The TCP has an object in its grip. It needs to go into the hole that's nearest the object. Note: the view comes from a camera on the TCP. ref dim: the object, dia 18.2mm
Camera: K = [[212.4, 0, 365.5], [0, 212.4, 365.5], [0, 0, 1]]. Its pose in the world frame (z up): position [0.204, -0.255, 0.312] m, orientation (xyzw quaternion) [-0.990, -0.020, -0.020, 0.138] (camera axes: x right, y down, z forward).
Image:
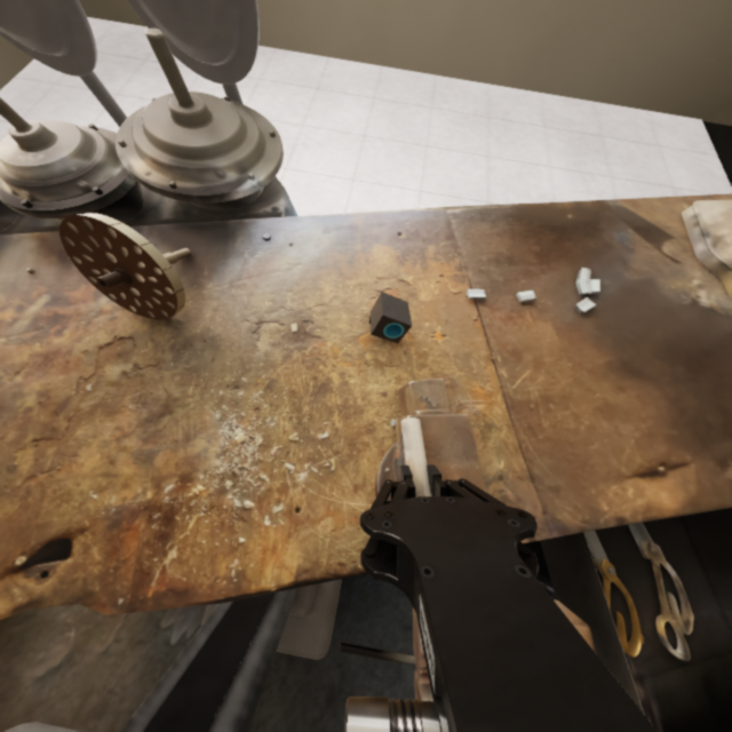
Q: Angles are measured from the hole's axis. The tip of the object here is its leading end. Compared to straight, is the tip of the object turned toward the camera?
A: Yes
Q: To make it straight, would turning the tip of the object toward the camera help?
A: No
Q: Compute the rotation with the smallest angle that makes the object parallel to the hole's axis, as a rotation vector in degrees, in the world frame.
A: [-5, -1, -2]
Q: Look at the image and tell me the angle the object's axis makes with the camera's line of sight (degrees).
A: 71
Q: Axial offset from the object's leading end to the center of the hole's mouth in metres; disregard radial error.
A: 0.1158 m
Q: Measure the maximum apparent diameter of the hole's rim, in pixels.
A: 17
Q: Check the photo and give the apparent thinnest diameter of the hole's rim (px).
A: 12
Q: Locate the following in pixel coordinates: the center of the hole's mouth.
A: [393, 330]
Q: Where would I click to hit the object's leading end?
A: [410, 420]
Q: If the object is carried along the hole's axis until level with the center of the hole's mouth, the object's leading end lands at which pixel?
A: [400, 337]
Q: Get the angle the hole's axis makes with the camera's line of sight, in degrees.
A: 43
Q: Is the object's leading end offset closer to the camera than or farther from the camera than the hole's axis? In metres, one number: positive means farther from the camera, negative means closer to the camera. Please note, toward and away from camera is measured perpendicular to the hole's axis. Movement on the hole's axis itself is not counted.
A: 0.0129
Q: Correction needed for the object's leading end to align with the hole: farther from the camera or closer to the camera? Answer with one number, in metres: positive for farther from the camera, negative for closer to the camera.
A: -0.0129
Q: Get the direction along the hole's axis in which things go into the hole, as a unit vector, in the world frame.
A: [0.00, 0.92, -0.38]
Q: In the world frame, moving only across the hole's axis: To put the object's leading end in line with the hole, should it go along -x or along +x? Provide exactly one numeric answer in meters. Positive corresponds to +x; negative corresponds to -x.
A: -0.0102
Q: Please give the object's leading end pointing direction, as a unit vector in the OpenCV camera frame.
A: [-0.01, -0.83, 0.55]
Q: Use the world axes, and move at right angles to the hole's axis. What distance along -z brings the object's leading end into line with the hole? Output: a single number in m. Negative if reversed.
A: -0.0099
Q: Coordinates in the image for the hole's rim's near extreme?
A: [392, 324]
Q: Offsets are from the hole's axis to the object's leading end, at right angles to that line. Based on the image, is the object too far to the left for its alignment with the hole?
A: No
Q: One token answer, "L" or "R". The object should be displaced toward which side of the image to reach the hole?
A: L
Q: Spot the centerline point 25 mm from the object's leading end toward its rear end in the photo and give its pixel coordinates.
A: [413, 447]
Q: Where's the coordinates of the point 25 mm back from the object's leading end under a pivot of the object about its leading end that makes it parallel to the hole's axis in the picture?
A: [413, 447]
